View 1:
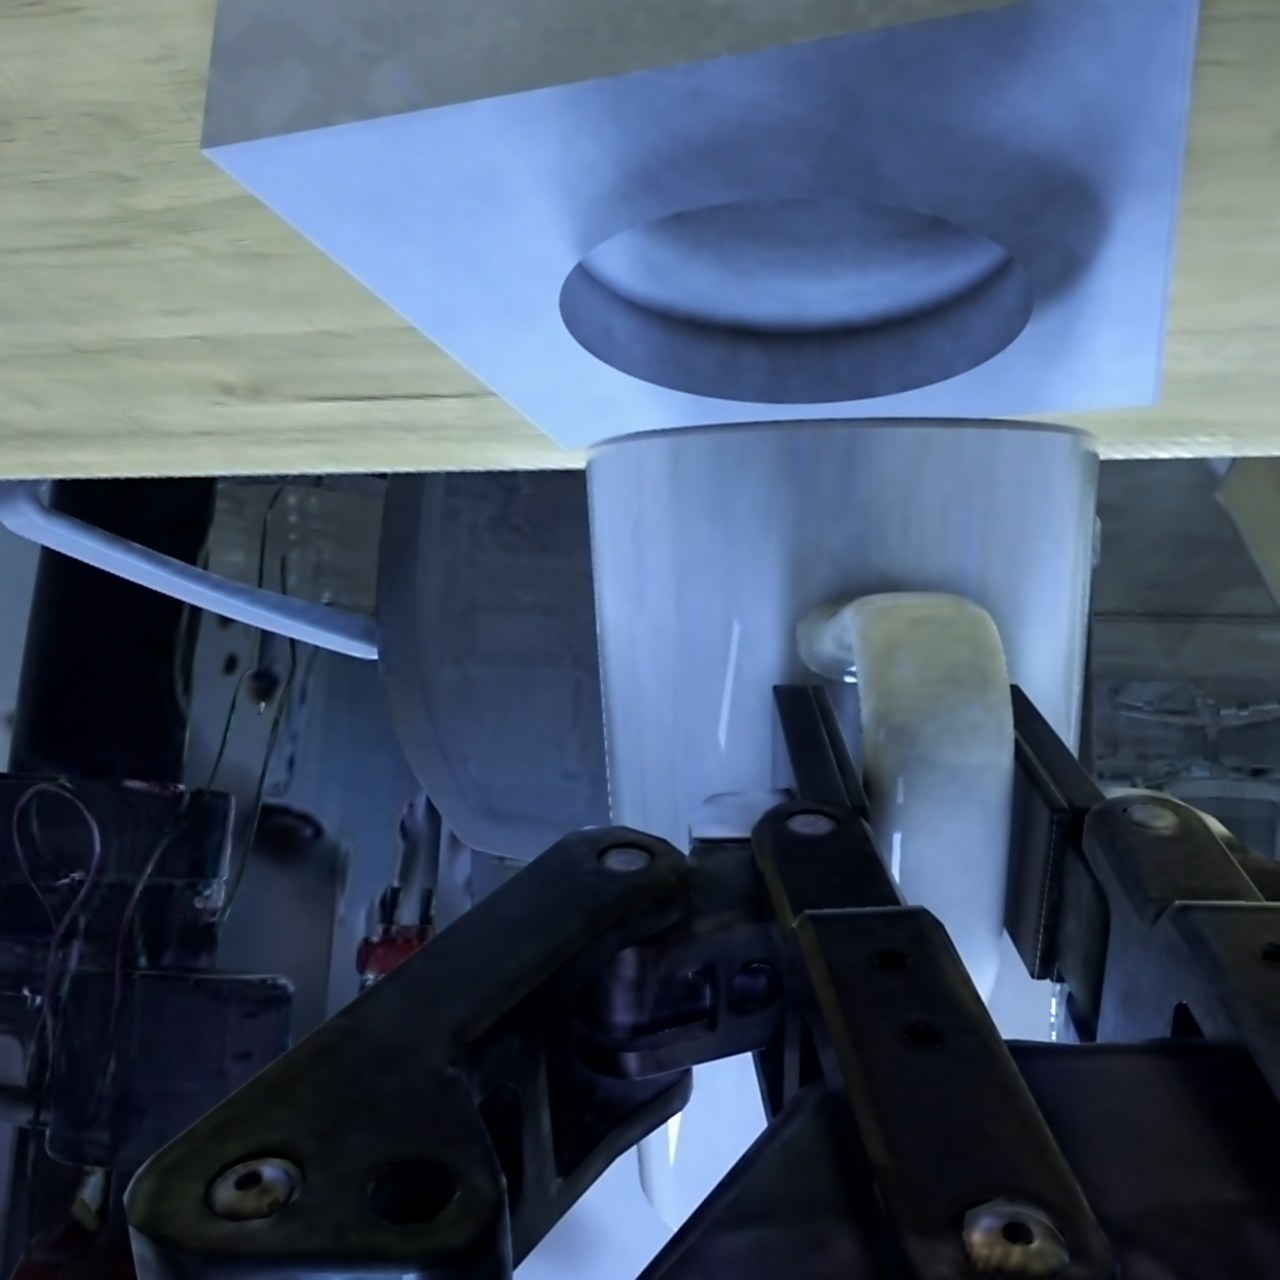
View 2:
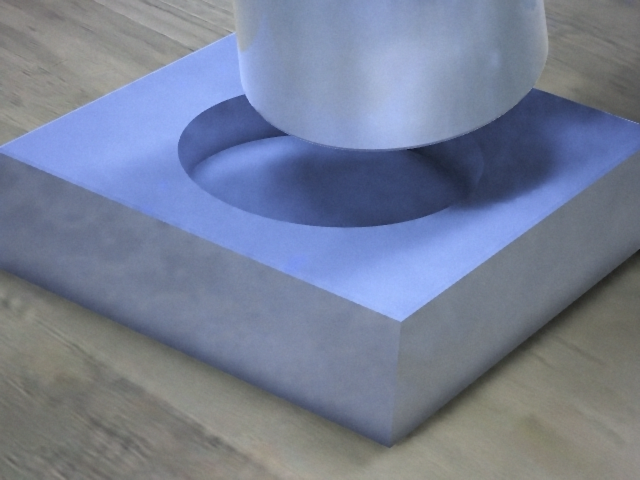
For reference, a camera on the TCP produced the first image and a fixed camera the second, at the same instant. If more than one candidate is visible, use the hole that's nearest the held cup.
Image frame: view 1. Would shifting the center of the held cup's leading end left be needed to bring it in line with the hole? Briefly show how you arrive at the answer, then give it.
Leading end at (835, 442), hole at (791, 319)
Gap along the axis ≈ 28.1 mm
Pushed straight in, it lands at (838, 285)
Its miss has a component of 45.9 px right
Scale that way ≈ 5.7 px/mm
Offset = 45.9 / 5.7 = 8.1 mm
Answer: yes

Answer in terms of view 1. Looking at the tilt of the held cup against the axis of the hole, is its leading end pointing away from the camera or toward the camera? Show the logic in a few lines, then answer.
If it were straight, the held cup would be seen about 71° from end-on
It's seen about 85° from end-on
Its tail end leans 85 - 71 = 14° away from the camera, so its leading end points toward the camera
Answer: toward

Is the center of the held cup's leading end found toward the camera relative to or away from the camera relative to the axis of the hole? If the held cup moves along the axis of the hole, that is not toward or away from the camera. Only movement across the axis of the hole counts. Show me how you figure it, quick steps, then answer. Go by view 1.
View 1: leading end at (835, 442), hole at (791, 319)
View 2: leading end at (393, 57), hole at (330, 151)
Let g be the gap along the axis, d the offset away from view 1's camera, and s the offset to the right in view 1
s ≈ 8.0 mm
In view 1 it looks 19.9 mm out along the axis: 0.91 g + 0.41 d - 0.01 s = 19.9
In view 2 it looks 15.4 mm across the axis (right is positive): -0.73 d + 0.69 s = 15.4
Solving: g = 28.1 mm, d = -13.5 mm
Answer: toward

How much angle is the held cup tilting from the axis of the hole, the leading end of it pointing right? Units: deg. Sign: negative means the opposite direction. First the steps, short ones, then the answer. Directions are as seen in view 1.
Leading end at (835, 442)
30 mm back along its center line: (835, 620)
If it were straight, that would be at (832, 617)
The difference has a component of 4.3 px right
At about 6.09 px/mm, that's 4.3 / 6.09 = 0.7 mm
Its tail end leans asin(0.7 / 30) = 1° that way, so its leading end points left
Answer: -1
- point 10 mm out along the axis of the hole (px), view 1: (790, 371)
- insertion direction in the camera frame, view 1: [0.04, -0.98, 0.18]
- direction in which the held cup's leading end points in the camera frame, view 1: [-0.01, -1.00, -0.07]
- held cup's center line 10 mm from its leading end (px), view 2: (390, 27)
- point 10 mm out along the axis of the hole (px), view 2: (333, 119)
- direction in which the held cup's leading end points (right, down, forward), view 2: [0.12, 0.76, 0.64]
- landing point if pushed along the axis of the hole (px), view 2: (386, 149)
